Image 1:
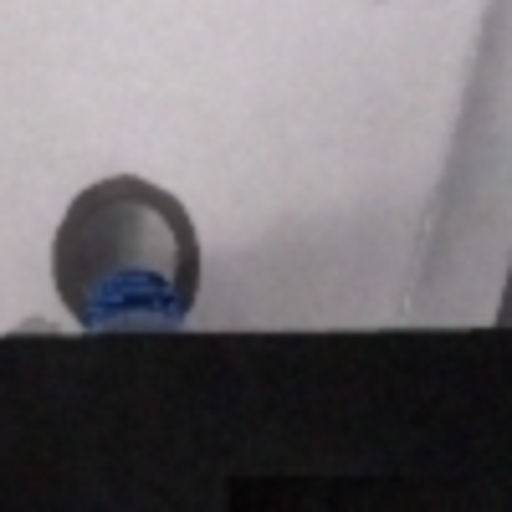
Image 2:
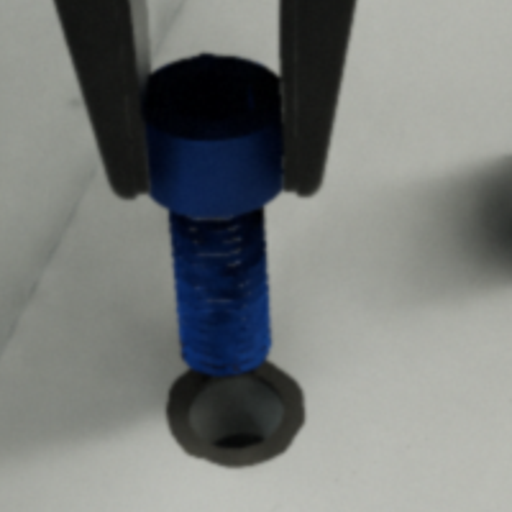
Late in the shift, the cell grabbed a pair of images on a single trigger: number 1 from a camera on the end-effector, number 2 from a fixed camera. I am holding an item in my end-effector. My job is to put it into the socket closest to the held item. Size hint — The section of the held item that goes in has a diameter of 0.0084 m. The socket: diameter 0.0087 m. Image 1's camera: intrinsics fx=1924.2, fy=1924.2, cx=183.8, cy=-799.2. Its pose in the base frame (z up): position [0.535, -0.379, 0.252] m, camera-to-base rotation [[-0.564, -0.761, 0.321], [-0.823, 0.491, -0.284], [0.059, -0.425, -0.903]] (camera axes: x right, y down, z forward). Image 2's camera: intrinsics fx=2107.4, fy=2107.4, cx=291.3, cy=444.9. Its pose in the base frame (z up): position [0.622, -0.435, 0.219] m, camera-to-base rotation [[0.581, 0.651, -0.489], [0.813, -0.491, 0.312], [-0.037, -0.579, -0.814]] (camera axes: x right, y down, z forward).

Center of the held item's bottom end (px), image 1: [134, 321]
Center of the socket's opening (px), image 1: [126, 259]
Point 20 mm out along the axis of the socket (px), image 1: [134, 277]
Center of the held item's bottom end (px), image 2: [226, 351]
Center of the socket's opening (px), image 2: [235, 409]
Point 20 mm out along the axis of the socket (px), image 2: [221, 269]
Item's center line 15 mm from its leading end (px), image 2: [219, 221]
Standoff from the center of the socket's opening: 3.2 mm
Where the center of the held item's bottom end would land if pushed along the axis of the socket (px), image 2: [228, 372]
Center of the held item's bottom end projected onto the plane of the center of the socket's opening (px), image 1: [133, 317]
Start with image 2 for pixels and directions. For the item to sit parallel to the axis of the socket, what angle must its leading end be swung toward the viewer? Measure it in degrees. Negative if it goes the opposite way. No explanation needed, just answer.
-11
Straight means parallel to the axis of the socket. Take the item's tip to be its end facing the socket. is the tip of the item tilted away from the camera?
no
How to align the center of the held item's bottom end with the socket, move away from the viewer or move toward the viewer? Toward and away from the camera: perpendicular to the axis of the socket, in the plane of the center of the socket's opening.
Toward
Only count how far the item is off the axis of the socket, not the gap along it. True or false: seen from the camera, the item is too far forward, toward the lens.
False
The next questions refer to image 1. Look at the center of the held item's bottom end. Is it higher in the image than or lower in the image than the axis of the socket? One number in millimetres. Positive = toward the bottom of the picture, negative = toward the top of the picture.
4.4
